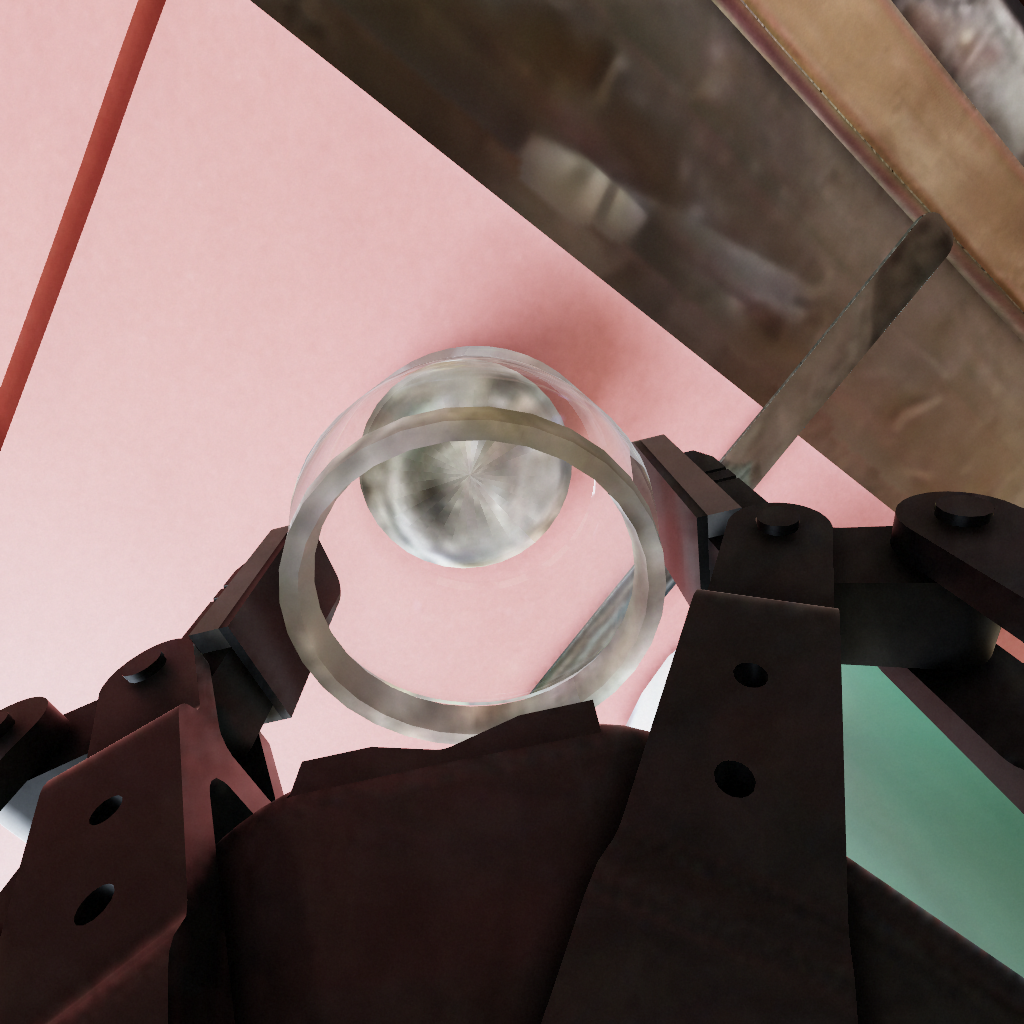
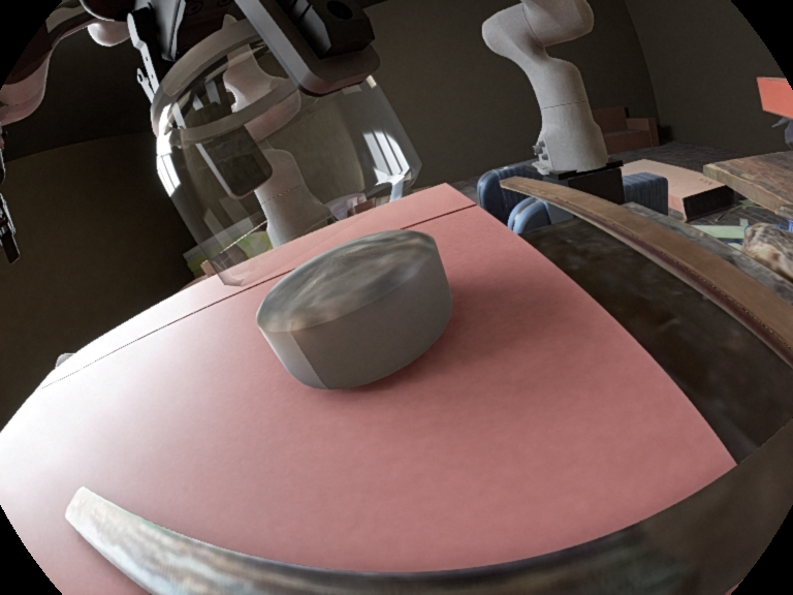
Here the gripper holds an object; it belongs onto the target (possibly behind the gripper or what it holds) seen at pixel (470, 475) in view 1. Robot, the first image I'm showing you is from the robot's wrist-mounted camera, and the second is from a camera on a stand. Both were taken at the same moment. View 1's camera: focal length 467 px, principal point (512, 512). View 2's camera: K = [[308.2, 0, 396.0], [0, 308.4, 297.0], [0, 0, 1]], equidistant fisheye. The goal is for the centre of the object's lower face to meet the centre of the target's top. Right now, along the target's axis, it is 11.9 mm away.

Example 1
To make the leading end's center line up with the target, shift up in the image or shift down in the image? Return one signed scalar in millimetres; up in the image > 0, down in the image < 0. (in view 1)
-0.9
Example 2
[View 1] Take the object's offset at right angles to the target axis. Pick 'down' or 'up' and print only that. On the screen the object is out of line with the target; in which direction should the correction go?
down
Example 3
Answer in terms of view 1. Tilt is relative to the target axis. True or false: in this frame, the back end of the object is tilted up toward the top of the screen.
False
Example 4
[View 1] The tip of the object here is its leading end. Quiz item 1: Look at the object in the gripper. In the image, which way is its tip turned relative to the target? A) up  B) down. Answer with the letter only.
A
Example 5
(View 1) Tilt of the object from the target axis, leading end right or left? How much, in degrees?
right, 5.3°
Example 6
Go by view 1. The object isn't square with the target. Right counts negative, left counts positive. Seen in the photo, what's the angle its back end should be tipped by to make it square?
-5.3°
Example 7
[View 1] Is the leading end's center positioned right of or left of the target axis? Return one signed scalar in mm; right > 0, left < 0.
1.8
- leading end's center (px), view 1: (479, 481)
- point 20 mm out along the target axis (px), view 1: (475, 492)
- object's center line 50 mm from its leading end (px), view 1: (478, 569)
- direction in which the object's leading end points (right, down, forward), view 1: [-0.06, -0.40, 0.91]
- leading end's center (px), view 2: (325, 227)
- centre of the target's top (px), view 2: (334, 258)
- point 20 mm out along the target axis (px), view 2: (311, 206)
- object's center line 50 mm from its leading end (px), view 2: (254, 105)
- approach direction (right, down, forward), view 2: [0.34, 0.84, 0.43]
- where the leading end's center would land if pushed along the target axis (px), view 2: (338, 258)
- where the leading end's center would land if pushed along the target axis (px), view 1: (476, 472)
